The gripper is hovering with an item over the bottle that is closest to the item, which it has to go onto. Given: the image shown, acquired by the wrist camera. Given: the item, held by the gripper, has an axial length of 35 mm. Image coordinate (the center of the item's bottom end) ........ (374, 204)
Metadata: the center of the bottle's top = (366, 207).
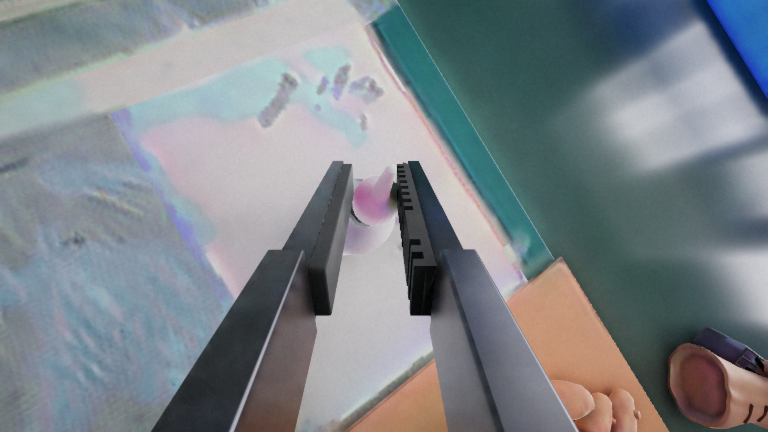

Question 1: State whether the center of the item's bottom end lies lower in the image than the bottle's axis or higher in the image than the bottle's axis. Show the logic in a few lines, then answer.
Lower end at (374, 204), bottle at (366, 207)
Gap along the axis ≈ 1.3 mm
Pushed straight on, it lands at (373, 205)
Its miss has a component of 3.0 px toward the top of the picture
Scale that way ≈ 2.62 px/mm
Offset = 3.0 / 2.62 = 1.1 mm
Final answer: higher
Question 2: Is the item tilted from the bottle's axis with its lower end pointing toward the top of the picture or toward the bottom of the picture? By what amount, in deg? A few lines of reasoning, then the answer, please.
Lower end at (374, 204)
30 mm back along its center line: (386, 175)
If it were straight, that would be at (394, 181)
The difference has a component of 6.1 px toward the top of the picture
At about 3.59 px/mm, that's 6.1 / 3.59 = 1.7 mm
Its top leans asin(1.7 / 30) = 3° that way, so its lower end points toward the bottom of the picture
Final answer: down, 3°
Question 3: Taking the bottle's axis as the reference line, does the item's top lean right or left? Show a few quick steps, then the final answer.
Lower end at (374, 204)
30 mm back along its center line: (386, 175)
If it were straight, that would be at (394, 181)
The difference has a component of 7.7 px left
At about 3.63 px/mm, that's 7.7 / 3.63 = 2.1 mm
Its top leans asin(2.1 / 30) = 4° that way, so its lower end points right
Final answer: left
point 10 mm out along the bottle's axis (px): (371, 202)
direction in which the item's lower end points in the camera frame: [-0.14, 0.22, 0.96]
